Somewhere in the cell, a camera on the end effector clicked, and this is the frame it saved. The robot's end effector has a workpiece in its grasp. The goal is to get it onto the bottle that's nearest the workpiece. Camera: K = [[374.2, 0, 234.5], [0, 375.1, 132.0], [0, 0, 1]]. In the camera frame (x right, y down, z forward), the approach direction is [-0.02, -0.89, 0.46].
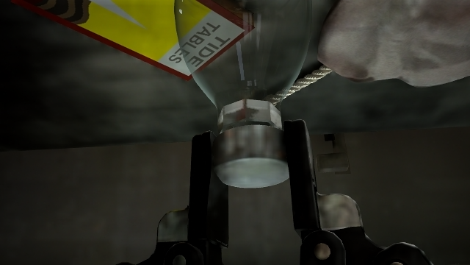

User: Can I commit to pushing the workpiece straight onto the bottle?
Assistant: Not yet. Move the workpiece 3 mm away from the viewer. Then guide it straight on.
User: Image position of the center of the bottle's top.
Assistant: [249, 134]
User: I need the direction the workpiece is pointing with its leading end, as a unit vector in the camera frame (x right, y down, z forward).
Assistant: [-0.02, -0.87, 0.49]
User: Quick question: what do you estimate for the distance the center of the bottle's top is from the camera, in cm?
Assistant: 14.4 cm
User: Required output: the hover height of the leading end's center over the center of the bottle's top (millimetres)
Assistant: 6 mm
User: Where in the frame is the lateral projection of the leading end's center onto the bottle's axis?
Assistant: [250, 147]
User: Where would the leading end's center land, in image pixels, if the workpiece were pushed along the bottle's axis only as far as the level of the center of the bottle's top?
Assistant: [251, 130]
